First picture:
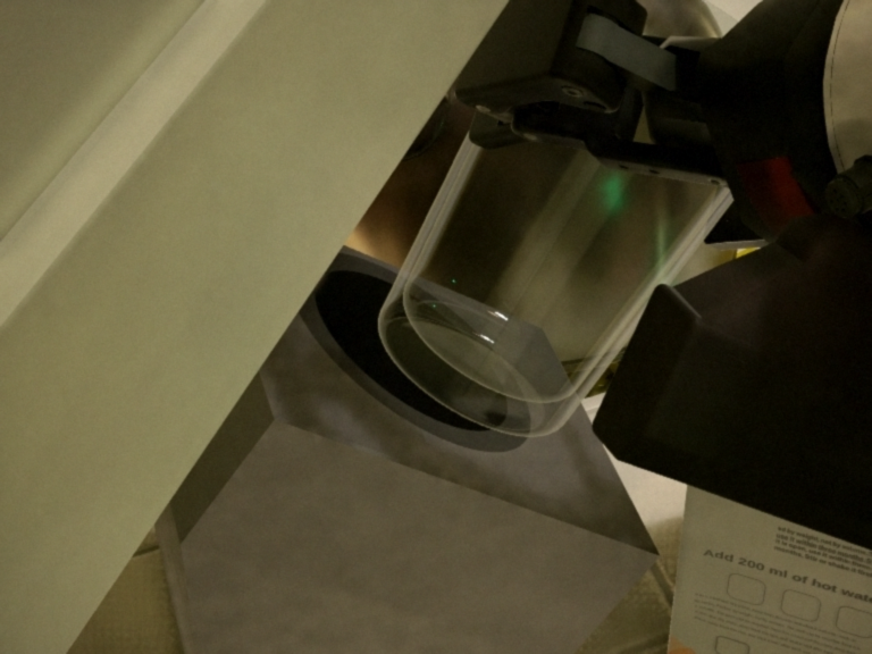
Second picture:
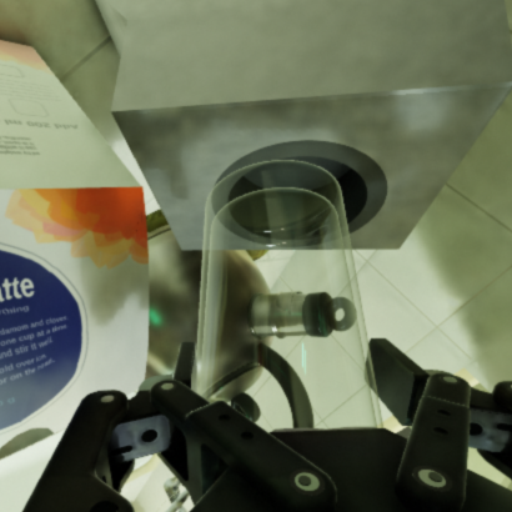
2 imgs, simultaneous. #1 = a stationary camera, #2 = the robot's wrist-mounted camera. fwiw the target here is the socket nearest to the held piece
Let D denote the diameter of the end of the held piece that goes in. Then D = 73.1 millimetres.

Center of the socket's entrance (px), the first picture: (412,348)
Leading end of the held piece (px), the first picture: (468,375)
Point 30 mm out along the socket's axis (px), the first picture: (465,280)
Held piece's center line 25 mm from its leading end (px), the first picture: (506,312)
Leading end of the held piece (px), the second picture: (271,200)
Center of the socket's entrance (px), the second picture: (294,205)
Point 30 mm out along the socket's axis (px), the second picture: (293,254)
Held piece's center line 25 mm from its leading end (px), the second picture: (273,245)
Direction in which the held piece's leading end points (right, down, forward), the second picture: [-0.02, -0.98, 0.19]
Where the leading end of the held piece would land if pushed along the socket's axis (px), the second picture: (271,189)
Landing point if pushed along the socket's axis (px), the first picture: (456,389)
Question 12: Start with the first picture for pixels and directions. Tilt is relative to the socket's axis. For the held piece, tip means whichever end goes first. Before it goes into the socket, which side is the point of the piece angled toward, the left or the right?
It's angled toward the right.
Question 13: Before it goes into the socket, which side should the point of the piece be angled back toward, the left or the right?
It should be angled back toward the left.
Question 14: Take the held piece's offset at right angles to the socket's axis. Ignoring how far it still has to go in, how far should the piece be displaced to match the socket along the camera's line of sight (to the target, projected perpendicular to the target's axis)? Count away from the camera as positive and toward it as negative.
+4.2 mm
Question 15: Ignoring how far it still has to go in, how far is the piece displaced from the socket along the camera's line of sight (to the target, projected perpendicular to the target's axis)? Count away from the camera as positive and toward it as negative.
-4.2 mm
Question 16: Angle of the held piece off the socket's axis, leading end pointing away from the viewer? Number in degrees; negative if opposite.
0
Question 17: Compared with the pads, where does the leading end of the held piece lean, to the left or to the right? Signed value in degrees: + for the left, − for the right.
0
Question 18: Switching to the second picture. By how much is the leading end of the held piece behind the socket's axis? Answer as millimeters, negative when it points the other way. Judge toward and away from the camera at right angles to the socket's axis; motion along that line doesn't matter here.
-15.0
